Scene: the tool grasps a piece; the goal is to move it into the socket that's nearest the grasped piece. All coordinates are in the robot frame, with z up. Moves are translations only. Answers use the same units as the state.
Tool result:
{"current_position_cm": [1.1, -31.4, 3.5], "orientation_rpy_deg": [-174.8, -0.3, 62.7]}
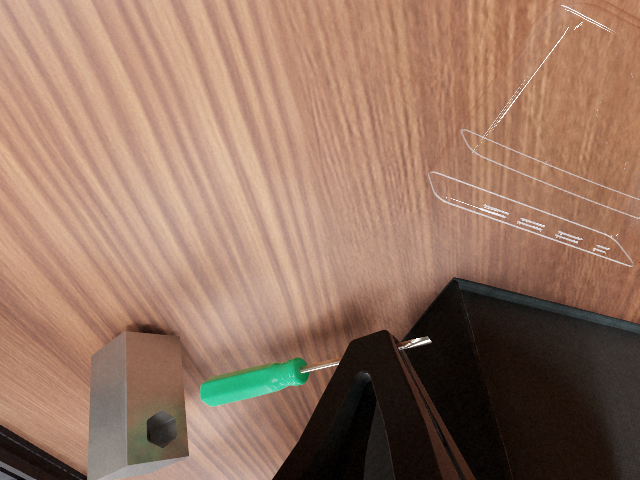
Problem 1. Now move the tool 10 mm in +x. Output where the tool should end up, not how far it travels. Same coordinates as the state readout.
[2.1, -31.4, 3.5]
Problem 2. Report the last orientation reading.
[-174.8, -0.3, 62.7]
